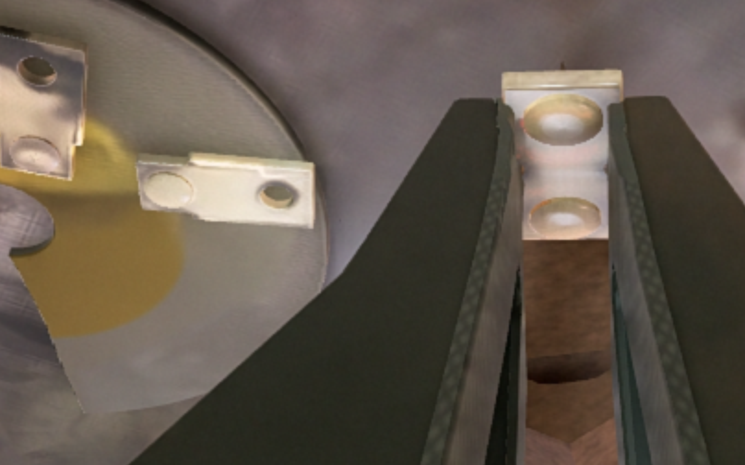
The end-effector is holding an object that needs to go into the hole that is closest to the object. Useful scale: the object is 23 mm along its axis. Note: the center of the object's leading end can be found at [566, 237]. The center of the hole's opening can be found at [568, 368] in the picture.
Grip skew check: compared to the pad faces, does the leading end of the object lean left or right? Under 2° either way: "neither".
neither
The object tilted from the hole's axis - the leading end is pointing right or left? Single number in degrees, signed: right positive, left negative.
-7
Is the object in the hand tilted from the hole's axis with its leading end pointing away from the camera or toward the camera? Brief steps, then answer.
Leading end at [566, 237]
20 mm back along its center line: [563, 108]
If it were straight, that would be at [525, 76]
The difference has a component of 34.7 px toward the camera
At about 7.77 px/mm, that's 34.7 / 7.77 = 4.5 mm
Its rear end leans asin(4.5 / 20) = 13° that way, so its leading end points away from the camera
=> Away
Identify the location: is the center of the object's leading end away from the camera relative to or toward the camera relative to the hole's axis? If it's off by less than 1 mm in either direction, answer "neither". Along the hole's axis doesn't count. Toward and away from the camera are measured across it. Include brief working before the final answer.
Leading end at [566, 237], hole at [568, 368]
Gap along the axis ≈ 24.9 mm
Pushed straight in, it lands at [605, 392]
Its miss has a component of 33.5 px toward the camera
Scale that way ≈ 7.35 px/mm
Offset = 33.5 / 7.35 = 4.6 mm
=> Toward
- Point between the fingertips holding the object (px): [562, 155]
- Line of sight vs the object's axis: 32°
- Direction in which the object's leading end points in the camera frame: [0.03, 0.55, 0.84]
